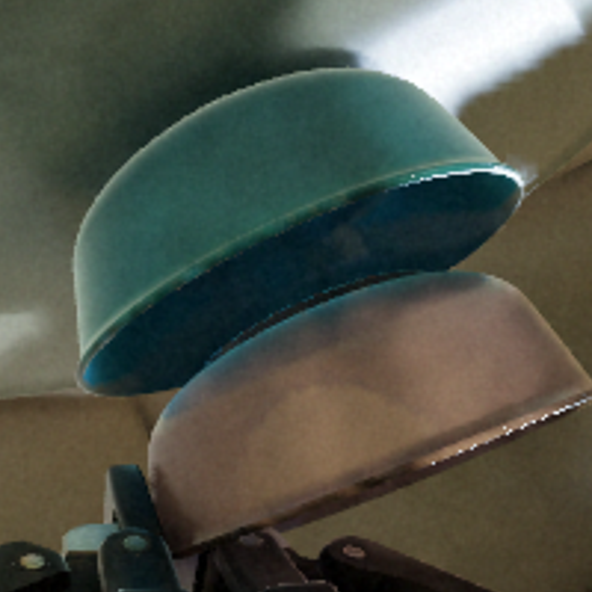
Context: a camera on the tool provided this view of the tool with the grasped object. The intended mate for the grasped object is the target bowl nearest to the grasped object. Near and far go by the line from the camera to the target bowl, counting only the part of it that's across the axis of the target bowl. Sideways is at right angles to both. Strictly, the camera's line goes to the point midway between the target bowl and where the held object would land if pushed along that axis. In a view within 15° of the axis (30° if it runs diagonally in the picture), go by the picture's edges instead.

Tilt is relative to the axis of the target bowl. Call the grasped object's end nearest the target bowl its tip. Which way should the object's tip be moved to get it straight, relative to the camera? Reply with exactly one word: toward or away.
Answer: toward
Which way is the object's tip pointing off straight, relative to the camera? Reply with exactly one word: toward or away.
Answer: away
